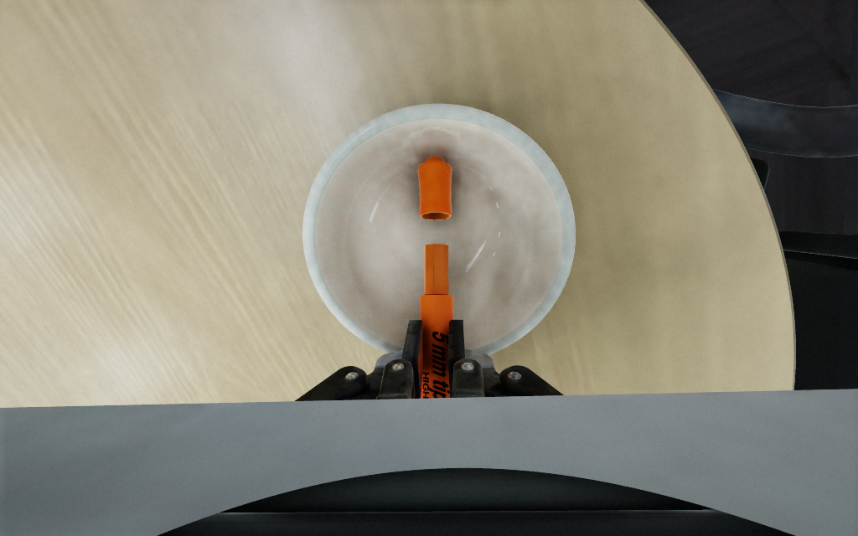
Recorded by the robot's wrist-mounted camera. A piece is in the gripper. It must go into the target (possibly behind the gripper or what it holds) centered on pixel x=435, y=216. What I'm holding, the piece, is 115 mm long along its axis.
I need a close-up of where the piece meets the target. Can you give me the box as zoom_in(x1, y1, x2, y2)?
zoom_in(340, 190, 500, 350)
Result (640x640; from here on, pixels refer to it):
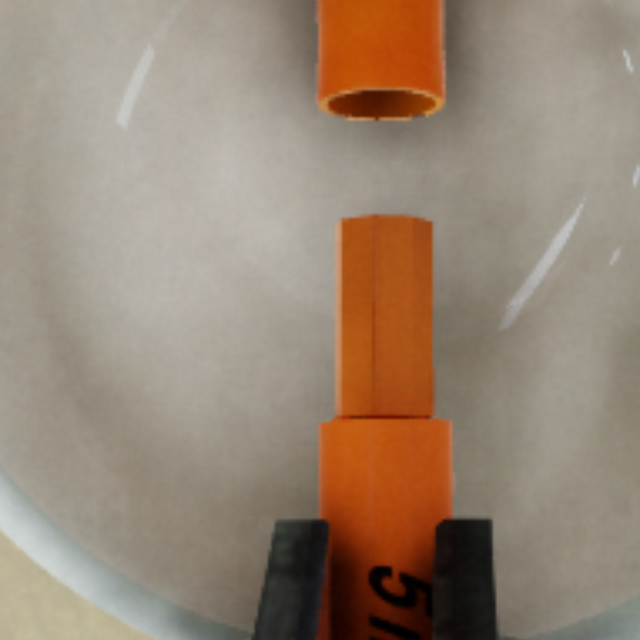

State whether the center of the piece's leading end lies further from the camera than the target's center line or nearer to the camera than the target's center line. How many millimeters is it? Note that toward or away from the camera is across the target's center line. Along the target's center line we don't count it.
1.9 mm further

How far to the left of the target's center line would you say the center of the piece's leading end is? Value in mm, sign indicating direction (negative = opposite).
-0.1

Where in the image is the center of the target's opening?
(381, 104)

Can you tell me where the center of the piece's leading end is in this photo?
(383, 224)

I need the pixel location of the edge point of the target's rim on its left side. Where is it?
(326, 105)

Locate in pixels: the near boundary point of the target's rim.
(381, 89)

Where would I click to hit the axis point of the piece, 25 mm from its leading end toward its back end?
(384, 407)

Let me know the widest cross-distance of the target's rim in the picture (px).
109

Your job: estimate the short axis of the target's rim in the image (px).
29

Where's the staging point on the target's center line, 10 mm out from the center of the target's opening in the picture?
(382, 176)

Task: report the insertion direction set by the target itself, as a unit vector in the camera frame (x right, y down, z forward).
[-0.01, -0.99, 0.14]

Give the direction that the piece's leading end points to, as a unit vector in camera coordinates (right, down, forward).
[0.00, -0.99, 0.13]

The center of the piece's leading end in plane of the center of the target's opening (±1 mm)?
No

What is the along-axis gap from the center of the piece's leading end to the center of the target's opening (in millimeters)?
16.2

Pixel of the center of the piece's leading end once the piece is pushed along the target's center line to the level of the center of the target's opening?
(382, 108)

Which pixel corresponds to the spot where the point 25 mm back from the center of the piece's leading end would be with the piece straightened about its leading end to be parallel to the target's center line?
(386, 407)
